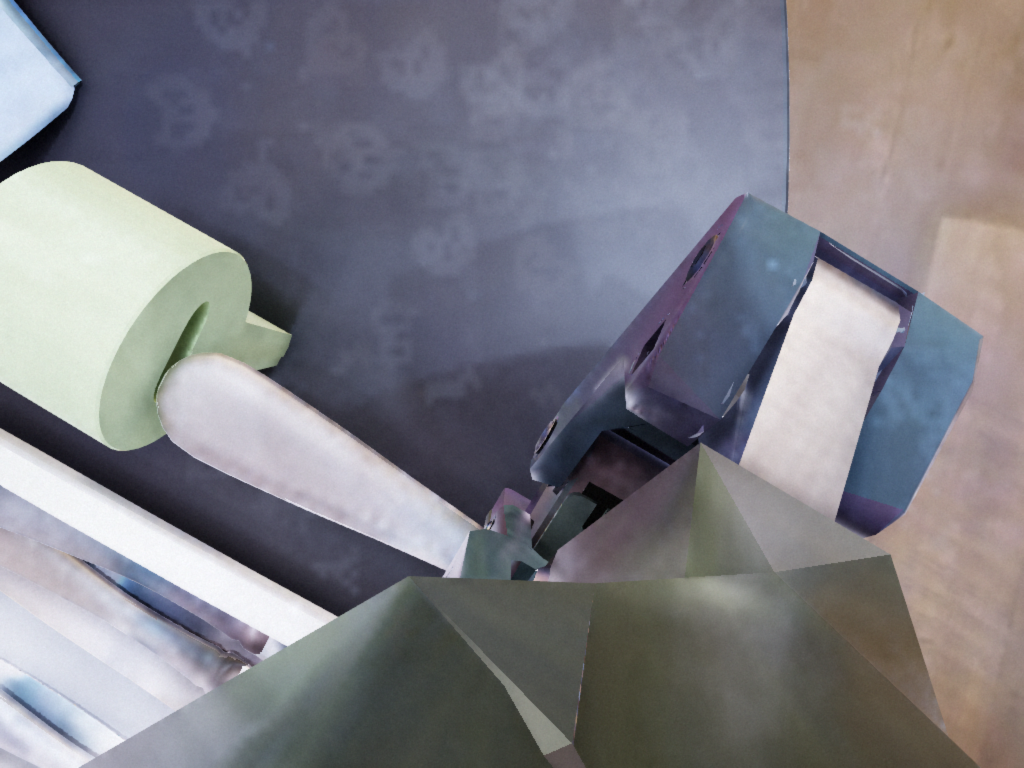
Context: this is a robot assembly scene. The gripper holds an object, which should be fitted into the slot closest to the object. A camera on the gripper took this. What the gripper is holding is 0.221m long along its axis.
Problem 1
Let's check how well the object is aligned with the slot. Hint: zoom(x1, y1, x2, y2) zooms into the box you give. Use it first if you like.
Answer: zoom(0, 90, 520, 610)
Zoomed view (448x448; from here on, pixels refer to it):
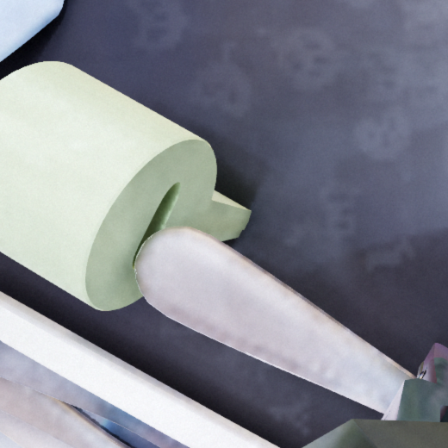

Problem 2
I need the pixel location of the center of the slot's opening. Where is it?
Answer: (156, 225)

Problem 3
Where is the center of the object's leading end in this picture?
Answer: (140, 248)

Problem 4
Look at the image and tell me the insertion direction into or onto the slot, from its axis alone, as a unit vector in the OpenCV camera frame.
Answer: [-0.87, -0.48, 0.11]

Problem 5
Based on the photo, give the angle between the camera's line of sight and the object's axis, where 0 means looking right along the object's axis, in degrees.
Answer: 74

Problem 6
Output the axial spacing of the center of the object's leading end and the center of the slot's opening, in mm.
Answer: 2

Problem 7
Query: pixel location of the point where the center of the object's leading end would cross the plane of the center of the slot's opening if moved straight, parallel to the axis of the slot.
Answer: (132, 244)

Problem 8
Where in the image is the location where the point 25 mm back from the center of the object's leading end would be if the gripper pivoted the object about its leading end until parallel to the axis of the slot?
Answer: (233, 303)

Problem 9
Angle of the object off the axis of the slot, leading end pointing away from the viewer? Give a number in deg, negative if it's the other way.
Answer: -9

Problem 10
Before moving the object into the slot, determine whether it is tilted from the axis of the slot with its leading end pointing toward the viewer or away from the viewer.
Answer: toward

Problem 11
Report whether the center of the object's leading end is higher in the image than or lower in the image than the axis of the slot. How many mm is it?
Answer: 6 mm lower

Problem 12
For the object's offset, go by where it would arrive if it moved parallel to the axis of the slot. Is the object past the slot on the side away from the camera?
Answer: No

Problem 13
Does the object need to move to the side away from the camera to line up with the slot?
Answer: Yes
